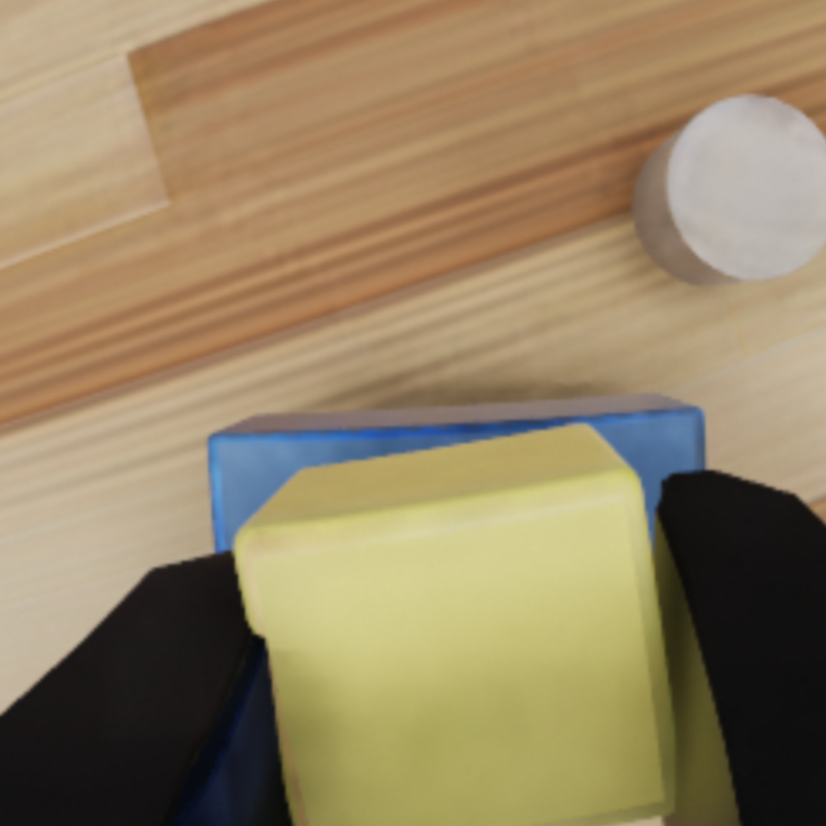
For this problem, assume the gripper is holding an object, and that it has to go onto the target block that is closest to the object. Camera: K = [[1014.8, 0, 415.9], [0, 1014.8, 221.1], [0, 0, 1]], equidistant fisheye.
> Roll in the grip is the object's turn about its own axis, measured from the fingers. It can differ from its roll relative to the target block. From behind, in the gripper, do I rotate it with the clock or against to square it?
with
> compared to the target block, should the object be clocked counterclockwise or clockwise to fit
clockwise
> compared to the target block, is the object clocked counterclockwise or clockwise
counterclockwise
